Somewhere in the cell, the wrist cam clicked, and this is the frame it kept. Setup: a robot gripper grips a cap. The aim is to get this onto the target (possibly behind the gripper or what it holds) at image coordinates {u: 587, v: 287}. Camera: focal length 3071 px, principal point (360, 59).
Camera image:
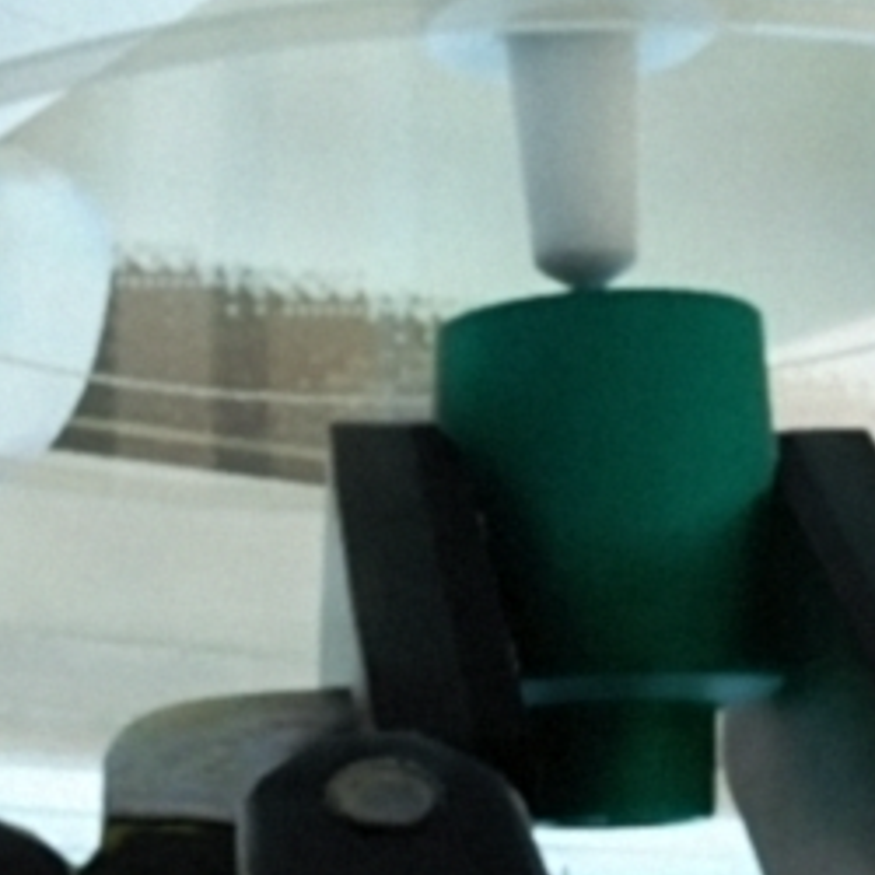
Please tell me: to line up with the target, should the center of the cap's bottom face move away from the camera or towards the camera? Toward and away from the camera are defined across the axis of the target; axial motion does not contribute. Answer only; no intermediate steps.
Away
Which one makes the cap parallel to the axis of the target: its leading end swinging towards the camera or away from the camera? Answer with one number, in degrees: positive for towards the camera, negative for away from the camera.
-3.9
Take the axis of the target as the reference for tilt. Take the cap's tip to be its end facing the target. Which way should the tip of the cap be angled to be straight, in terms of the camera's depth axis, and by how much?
Away from the camera, 3.9°
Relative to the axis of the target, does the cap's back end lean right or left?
Left
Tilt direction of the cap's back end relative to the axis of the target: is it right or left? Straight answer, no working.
Left
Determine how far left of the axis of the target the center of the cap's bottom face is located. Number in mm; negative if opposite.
0
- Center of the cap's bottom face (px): (596, 317)
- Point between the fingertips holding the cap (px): (587, 586)
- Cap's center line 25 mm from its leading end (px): (613, 782)
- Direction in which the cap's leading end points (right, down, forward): [-0.01, -0.95, 0.31]
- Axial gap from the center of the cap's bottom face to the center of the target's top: 2 mm
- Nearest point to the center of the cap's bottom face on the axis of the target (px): (589, 326)
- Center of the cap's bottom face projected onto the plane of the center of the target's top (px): (593, 278)
